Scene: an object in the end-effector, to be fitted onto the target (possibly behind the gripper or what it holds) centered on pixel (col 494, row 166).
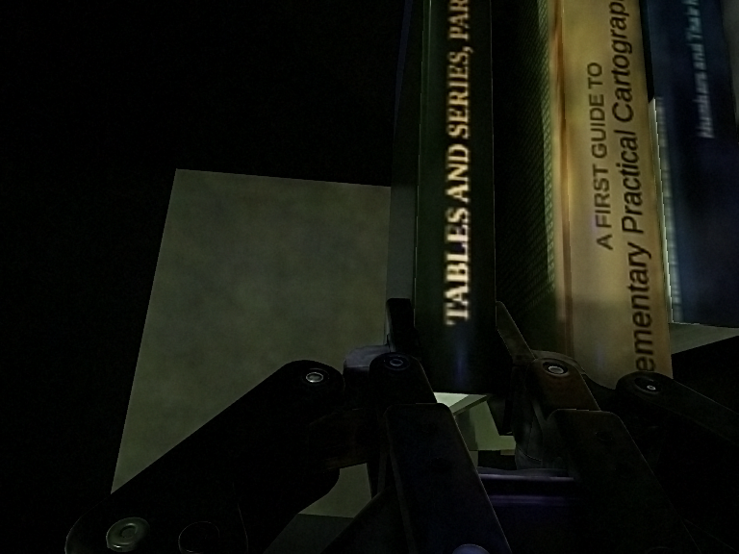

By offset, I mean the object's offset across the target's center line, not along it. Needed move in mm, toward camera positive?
6.6 mm

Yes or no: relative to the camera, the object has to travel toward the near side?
Yes
